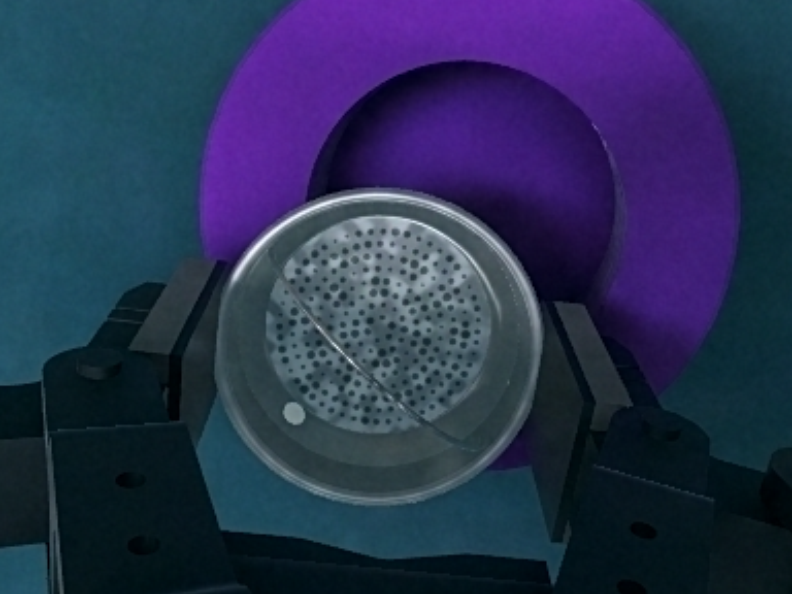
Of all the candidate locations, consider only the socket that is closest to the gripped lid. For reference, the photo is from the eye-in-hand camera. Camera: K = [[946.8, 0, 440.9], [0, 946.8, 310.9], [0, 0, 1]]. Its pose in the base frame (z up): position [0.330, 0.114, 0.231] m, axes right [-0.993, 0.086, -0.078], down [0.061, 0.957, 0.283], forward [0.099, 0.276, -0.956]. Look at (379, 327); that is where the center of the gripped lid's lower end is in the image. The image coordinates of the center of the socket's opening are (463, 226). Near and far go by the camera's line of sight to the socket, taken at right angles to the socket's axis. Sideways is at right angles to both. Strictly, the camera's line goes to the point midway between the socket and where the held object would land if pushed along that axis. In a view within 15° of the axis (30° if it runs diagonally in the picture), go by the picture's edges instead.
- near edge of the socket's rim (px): (525, 72)
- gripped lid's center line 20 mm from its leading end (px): (380, 364)
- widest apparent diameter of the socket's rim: 322 px
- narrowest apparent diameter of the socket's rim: 314 px
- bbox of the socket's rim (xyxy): [305, 61, 625, 377]
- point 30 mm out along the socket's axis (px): (451, 270)
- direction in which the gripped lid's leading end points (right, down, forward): [-0.07, -0.26, 0.96]
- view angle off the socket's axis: 12°
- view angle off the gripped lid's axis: 16°
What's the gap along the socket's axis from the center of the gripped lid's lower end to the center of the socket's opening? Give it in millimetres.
Unclear from nearly end-on: about 0 to 11 mm. A look from the side would help.
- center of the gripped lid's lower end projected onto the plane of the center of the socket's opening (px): (381, 322)
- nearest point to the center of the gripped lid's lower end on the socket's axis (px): (462, 230)
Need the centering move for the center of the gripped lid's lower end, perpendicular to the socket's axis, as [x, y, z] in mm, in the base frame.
[-15.5, -15.8, 0.0]
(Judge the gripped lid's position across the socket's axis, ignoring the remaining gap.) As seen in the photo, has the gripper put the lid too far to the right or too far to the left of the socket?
It has put it too far to the left.
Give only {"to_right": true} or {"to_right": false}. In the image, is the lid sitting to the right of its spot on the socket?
{"to_right": false}
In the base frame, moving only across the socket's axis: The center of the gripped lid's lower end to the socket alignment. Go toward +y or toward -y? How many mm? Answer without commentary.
15.8 mm -y
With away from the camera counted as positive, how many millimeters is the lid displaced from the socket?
21.0 mm
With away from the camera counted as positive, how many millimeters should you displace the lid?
-21.0 mm
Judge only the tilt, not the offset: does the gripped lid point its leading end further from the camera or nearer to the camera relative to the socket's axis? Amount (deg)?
5° further
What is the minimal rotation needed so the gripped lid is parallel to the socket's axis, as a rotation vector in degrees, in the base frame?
[-1, 9, 0]
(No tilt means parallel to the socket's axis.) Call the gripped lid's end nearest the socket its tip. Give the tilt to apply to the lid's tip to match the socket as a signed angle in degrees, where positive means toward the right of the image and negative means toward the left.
+7°
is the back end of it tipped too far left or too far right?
right
